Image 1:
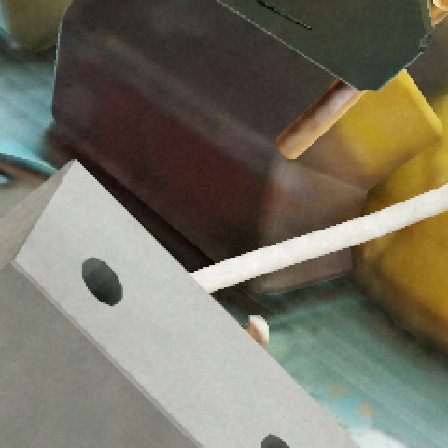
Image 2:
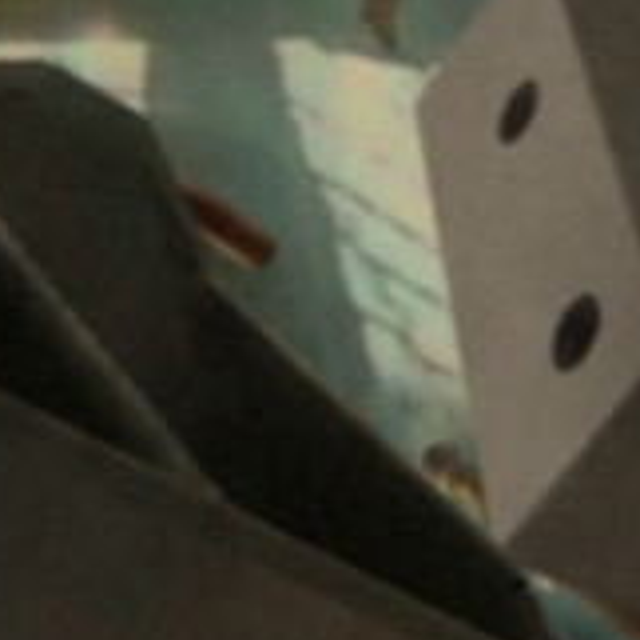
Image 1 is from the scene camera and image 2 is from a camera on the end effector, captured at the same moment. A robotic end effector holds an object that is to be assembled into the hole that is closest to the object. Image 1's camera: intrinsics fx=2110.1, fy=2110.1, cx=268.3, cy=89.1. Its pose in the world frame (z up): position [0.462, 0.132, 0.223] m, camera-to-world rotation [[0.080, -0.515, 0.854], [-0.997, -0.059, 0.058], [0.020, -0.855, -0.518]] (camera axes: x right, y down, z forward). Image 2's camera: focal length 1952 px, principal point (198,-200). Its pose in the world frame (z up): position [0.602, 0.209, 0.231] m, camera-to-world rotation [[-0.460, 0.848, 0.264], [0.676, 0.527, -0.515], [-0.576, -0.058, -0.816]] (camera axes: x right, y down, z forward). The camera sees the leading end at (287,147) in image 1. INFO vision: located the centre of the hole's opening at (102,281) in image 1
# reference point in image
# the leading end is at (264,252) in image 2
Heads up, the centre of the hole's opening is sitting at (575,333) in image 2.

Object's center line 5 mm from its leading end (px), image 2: (223,229)
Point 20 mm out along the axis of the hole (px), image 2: (385,253)
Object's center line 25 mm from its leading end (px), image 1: (407,31)

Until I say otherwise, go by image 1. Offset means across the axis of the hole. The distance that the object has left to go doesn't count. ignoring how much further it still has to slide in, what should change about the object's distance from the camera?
make it closer

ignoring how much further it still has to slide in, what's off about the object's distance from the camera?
it's too far

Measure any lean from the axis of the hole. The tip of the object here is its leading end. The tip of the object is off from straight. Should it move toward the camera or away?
toward
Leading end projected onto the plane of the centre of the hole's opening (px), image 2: (530,361)
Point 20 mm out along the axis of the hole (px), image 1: (213,193)
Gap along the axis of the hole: 28 mm
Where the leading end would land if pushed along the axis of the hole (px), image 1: (130,270)

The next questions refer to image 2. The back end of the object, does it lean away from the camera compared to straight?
No

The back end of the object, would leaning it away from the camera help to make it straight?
Yes
